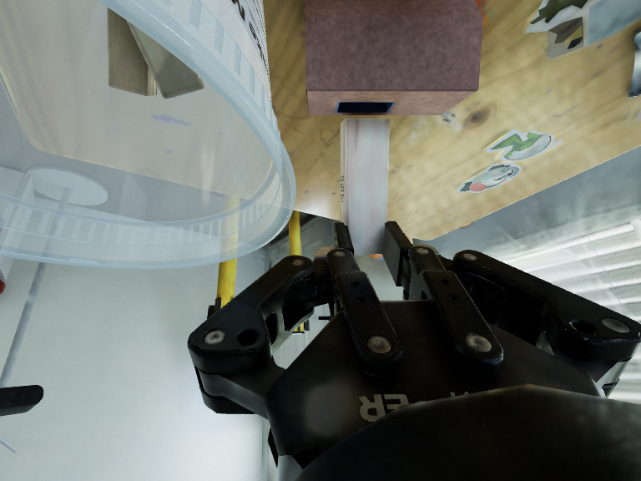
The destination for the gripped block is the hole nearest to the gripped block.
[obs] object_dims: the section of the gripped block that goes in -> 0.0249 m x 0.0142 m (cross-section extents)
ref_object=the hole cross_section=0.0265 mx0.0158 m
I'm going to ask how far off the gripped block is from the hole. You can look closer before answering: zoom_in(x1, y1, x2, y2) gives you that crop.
zoom_in(230, 40, 460, 270)
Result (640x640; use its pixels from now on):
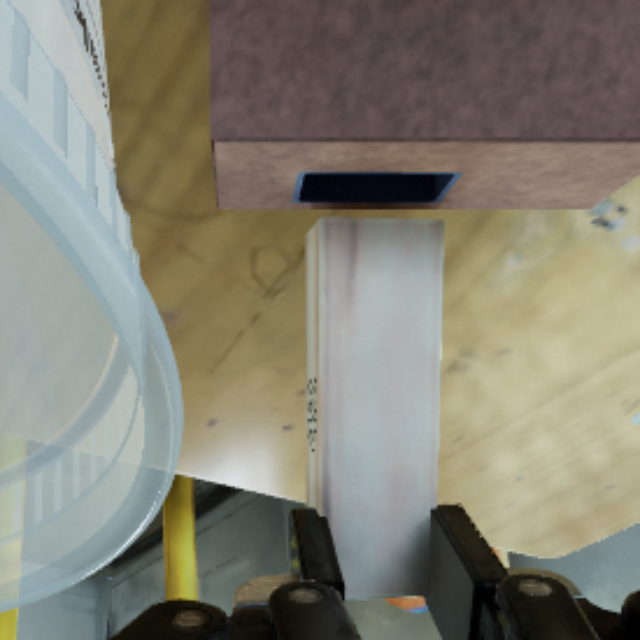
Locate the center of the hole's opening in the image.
(372, 188)
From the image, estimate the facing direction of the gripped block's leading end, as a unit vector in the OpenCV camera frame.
[-0.02, -0.98, -0.17]
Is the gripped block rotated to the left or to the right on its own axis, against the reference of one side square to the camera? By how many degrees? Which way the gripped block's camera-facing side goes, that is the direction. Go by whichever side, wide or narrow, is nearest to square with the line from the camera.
16 degrees right
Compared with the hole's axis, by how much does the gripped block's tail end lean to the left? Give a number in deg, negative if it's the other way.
0
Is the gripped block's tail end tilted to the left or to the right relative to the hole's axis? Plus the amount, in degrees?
0 degrees
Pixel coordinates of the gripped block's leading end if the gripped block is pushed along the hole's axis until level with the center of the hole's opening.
(373, 207)
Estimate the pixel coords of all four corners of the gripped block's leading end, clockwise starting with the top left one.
(319, 215), (445, 218), (420, 234), (304, 233)
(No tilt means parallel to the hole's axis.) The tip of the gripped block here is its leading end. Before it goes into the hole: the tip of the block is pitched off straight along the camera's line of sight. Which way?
Toward the lens
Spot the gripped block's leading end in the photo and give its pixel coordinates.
(372, 225)
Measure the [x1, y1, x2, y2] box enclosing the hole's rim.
[297, 173, 456, 201]
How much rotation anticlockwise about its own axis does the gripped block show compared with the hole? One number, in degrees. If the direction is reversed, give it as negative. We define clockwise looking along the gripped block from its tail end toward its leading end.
-7
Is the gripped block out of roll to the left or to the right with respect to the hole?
Right
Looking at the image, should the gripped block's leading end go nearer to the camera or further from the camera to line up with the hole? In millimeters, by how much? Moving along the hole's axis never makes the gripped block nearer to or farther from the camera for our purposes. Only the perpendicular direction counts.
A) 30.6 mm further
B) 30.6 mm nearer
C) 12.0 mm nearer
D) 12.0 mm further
C
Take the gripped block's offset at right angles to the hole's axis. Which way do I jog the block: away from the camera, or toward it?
toward
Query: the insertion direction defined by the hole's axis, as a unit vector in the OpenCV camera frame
[0.00, -0.99, -0.13]
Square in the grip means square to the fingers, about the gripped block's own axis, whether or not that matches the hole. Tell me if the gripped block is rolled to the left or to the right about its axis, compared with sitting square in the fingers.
Right
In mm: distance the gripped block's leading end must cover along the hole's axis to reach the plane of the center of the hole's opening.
3.4 mm
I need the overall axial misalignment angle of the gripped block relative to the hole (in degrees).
3
